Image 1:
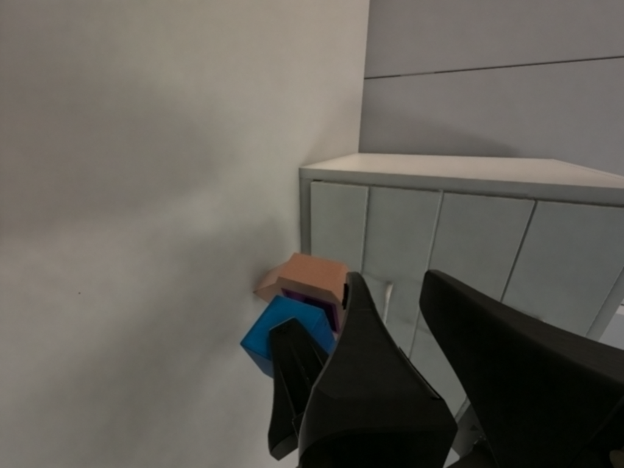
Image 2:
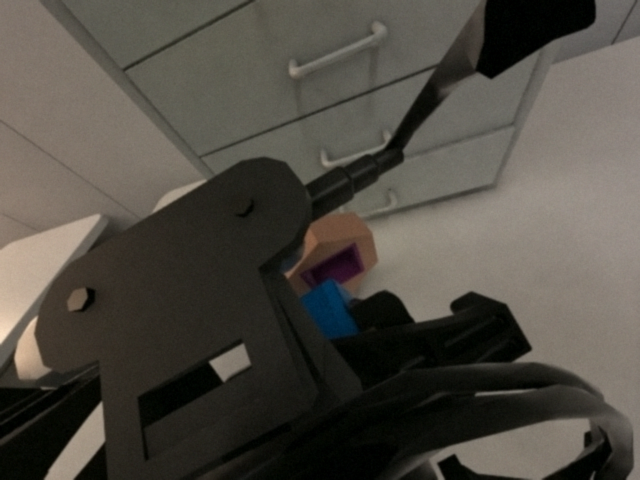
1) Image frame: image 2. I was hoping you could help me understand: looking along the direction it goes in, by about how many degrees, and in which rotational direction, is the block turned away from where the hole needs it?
8° counterclockwise

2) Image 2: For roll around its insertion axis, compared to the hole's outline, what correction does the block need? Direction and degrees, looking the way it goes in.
Clockwise 8°

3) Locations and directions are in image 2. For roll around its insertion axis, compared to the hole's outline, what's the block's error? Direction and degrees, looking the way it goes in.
Counterclockwise 8°

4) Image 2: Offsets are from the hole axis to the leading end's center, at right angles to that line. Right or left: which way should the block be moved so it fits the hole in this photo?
right

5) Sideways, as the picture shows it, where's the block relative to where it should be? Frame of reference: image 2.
Too far left

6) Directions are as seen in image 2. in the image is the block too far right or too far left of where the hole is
too far left

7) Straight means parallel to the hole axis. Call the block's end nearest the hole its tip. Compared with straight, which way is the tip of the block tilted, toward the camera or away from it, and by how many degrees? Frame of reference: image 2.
Toward the camera, 5°

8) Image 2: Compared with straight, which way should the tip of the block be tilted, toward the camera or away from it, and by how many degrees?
Away from the camera, 5°
